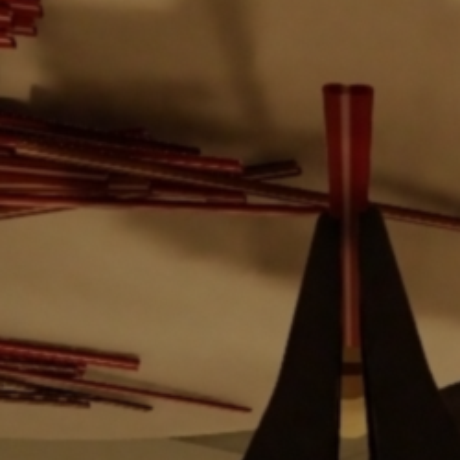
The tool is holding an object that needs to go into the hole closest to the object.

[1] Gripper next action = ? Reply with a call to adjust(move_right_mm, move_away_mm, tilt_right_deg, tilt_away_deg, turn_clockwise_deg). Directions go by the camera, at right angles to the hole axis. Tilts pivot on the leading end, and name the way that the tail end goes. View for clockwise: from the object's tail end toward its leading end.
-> adjust(-0.2, 1.9, 0, 9, 0)
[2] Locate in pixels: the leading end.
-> x=350, y=343
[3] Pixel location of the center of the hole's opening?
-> x=350, y=368
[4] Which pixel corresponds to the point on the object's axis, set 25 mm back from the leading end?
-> x=349, y=318
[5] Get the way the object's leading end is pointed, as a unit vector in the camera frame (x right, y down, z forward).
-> [-0.06, 0.43, 0.90]
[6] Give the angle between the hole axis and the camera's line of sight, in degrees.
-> 20°
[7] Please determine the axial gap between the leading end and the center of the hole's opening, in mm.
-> 23.5 mm
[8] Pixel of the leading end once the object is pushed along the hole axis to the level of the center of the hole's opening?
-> x=350, y=375
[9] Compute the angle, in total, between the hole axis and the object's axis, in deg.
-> 9°
